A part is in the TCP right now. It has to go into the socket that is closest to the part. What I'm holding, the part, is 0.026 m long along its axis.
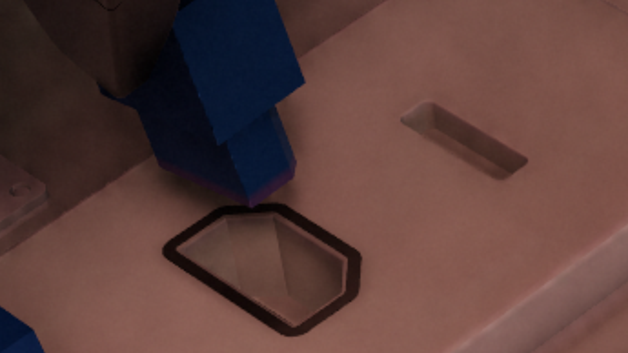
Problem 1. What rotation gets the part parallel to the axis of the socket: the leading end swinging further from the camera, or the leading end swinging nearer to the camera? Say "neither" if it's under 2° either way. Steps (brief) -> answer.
If it were straight, the part would be seen about 51° from end-on
It's seen about 59° from end-on
Its tail end leans 59 - 51 = 8° further from the camera, so its leading end points nearer to the camera
=> further

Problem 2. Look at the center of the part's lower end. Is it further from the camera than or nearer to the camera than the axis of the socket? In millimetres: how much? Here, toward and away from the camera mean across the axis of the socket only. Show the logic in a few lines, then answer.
Leading end at [233, 166], socket at [272, 261]
Gap along the axis ≈ 9.1 mm
Pushed straight in, it lands at [245, 231]
Its miss has a component of 34.1 px further from the camera
Scale that way ≈ 6.07 px/mm
Offset = 34.1 / 6.07 = 5.6 mm
=> further, 5.6 mm

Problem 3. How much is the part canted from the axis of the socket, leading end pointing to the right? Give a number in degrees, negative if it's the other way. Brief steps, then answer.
Leading end at [233, 166]
10 mm back along its center line: [203, 90]
If it were straight, that would be at [218, 94]
The difference has a component of 14.7 px to the left
At about 9.6 px/mm, that's 14.7 / 9.6 = 1.5 mm
Its tail end leans asin(1.5 / 10) = 9° that way, so its leading end points to the right
=> 9

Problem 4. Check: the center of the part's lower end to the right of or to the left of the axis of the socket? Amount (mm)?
left, 2.2 mm
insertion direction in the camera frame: [0.10, 0.76, 0.64]
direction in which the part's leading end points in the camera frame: [0.27, 0.80, 0.53]
